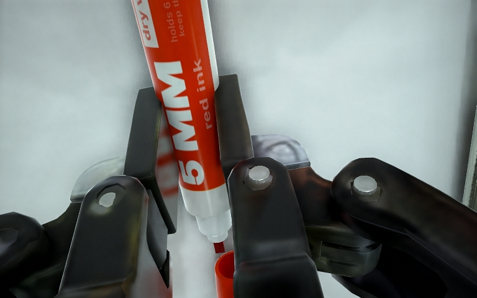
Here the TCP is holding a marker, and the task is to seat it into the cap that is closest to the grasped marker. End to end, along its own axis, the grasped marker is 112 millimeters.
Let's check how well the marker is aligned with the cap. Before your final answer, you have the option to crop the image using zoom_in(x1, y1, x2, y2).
zoom_in(170, 168, 300, 298)
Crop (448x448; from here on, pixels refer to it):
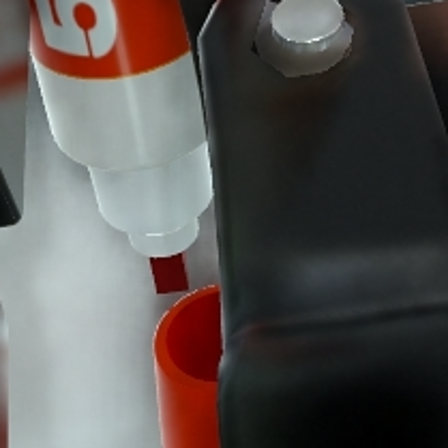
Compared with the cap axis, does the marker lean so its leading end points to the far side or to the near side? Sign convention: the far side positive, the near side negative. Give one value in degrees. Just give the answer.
-1
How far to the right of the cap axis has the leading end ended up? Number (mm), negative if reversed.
-4.1
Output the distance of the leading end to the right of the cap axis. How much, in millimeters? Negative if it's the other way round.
-4.1
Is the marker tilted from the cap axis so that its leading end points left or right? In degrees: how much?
0°
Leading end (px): (172, 281)
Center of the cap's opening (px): (223, 334)
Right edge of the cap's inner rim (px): (281, 322)
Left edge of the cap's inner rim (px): (166, 346)
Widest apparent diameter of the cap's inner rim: 117 px
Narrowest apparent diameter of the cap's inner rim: 88 px
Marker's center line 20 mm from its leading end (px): (140, 124)
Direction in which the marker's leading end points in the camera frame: [0.12, 0.86, 0.50]
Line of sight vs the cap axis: 43°
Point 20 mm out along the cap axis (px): (198, 188)
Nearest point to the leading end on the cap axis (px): (213, 274)
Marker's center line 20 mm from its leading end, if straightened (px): (142, 125)
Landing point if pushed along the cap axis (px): (184, 341)
